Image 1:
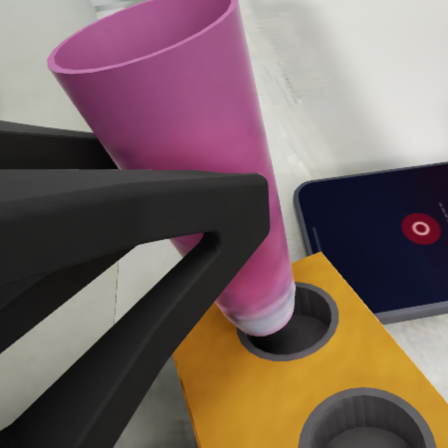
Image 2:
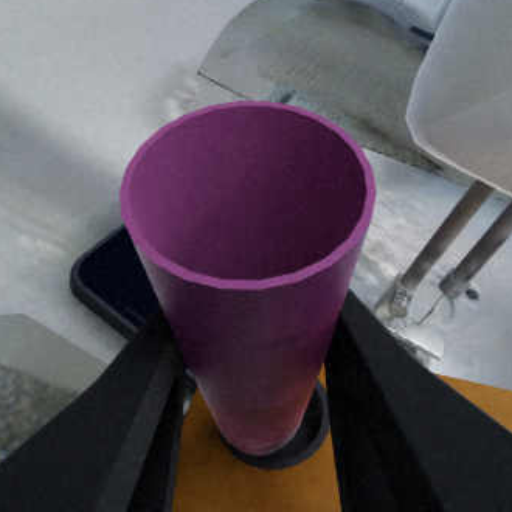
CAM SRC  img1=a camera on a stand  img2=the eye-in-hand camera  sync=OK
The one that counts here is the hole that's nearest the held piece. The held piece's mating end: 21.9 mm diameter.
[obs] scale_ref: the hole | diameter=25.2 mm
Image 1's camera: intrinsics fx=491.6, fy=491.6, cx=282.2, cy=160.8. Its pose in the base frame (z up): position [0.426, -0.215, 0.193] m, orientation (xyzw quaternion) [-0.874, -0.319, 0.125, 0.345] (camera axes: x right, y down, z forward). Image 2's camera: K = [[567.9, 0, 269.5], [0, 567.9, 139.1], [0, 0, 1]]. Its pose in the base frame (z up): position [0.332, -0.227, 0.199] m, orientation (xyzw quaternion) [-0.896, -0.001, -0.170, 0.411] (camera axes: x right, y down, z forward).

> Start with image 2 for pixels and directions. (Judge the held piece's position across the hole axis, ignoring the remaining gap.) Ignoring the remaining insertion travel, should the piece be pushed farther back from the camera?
Yes.

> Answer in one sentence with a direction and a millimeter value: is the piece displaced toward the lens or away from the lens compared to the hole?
It is displaced 4.4 mm toward the lens.

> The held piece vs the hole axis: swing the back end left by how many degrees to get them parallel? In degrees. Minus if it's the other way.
+1

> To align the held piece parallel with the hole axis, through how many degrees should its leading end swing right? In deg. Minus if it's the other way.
+1

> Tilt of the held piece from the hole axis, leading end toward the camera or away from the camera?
Away

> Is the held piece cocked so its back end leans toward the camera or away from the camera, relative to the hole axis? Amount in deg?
Toward, 9°
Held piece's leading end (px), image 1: (264, 309)
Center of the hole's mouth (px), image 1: (287, 318)
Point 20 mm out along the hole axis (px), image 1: (276, 264)
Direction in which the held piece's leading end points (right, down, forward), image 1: [0.24, 0.79, 0.56]
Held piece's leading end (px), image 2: (259, 418)
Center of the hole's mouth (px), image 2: (273, 410)
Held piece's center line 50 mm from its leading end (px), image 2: (255, 309)
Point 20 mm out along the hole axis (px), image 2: (271, 362)
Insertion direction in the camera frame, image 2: [0.03, 0.83, 0.55]
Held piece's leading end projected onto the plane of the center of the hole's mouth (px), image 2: (260, 428)
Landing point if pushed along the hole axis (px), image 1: (267, 321)
